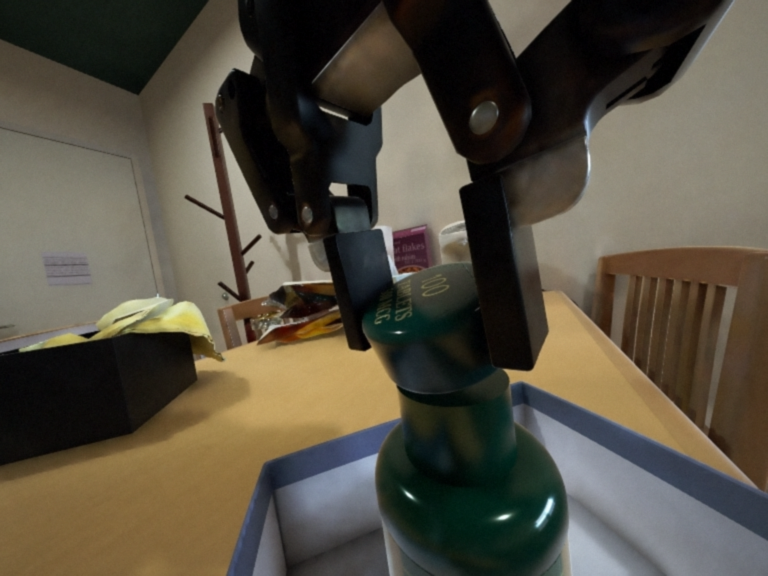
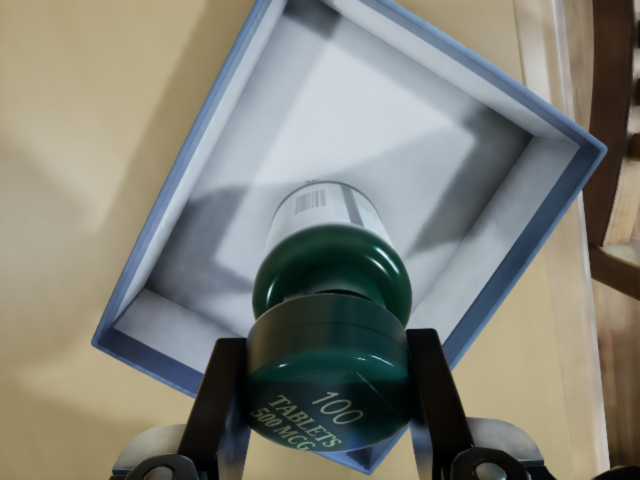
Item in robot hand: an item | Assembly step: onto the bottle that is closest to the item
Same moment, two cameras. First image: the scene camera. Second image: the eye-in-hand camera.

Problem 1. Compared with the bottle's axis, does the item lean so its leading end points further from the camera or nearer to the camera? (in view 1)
further

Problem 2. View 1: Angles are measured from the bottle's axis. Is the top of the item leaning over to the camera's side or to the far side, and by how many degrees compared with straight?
To the camera's side, 20 degrees.

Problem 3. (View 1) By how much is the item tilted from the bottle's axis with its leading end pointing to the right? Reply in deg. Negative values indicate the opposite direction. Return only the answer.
+12

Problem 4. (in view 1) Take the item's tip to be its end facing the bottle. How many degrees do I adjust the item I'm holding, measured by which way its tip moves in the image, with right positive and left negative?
-12°

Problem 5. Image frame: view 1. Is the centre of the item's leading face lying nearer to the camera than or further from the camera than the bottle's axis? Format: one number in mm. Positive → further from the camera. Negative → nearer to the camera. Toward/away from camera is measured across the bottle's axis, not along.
+4.6

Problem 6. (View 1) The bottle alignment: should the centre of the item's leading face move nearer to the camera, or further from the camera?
nearer

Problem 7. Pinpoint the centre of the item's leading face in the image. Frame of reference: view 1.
(444, 341)

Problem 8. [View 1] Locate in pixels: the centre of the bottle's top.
(449, 376)

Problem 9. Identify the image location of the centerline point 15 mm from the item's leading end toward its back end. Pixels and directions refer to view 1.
(427, 300)

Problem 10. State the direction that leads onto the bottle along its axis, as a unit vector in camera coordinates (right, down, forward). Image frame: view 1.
[0.14, 0.99, 0.07]

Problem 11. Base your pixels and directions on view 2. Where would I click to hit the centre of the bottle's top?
(335, 343)

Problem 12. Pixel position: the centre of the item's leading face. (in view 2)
(326, 347)

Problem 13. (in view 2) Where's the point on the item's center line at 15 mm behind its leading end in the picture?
(328, 401)

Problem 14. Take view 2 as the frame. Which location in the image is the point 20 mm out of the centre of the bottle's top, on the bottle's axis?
(339, 386)

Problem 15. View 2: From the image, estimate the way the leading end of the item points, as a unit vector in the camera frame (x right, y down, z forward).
[-0.01, -0.64, 0.76]

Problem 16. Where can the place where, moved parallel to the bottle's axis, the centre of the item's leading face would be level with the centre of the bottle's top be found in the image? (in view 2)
(326, 330)

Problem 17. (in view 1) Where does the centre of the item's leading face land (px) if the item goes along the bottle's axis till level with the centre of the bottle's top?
(447, 369)
